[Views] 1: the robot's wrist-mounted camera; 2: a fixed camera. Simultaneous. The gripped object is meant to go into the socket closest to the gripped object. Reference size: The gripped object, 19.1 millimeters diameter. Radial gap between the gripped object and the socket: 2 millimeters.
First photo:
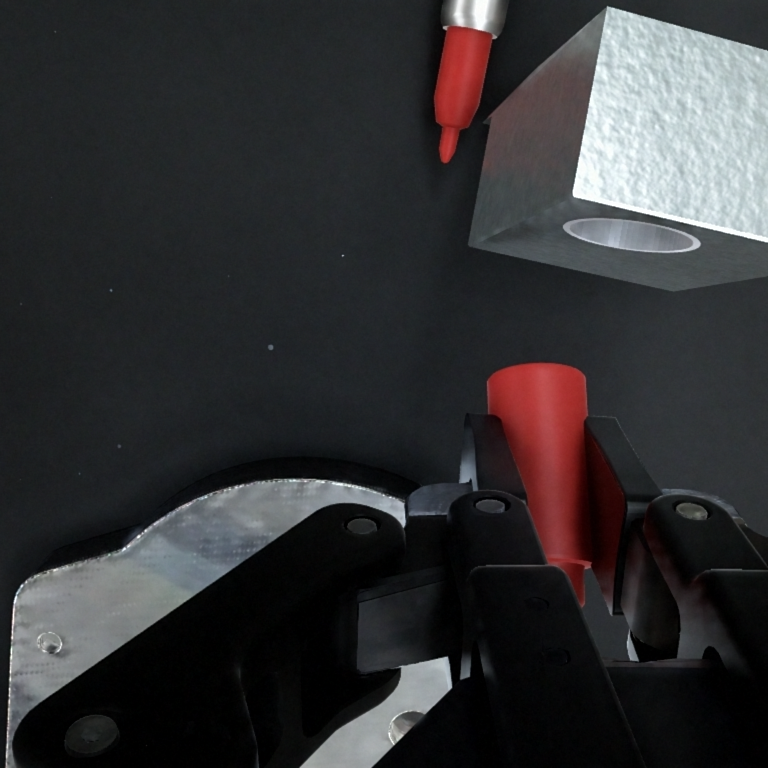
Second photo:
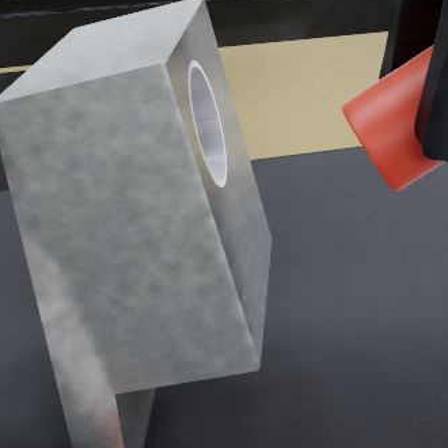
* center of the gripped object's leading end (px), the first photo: (535, 379)
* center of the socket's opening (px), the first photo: (630, 236)
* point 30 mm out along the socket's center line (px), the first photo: (601, 390)
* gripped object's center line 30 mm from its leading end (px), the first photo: (542, 530)
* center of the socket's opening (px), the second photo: (208, 124)
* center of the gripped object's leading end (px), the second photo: (367, 149)
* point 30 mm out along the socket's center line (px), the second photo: (357, 91)
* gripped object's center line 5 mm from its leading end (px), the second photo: (391, 134)
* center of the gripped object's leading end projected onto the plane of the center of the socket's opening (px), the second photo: (213, 181)
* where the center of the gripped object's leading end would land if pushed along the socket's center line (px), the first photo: (563, 230)
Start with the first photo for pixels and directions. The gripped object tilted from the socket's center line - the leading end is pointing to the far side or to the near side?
far side
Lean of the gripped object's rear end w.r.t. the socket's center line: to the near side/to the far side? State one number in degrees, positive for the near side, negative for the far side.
17
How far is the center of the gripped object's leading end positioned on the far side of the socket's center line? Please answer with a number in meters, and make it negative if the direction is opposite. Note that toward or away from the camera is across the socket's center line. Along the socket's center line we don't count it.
0.0035
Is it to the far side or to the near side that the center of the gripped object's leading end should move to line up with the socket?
near side
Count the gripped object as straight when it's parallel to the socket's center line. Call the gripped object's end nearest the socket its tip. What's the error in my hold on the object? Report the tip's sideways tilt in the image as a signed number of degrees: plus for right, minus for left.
-13°
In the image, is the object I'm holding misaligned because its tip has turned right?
No
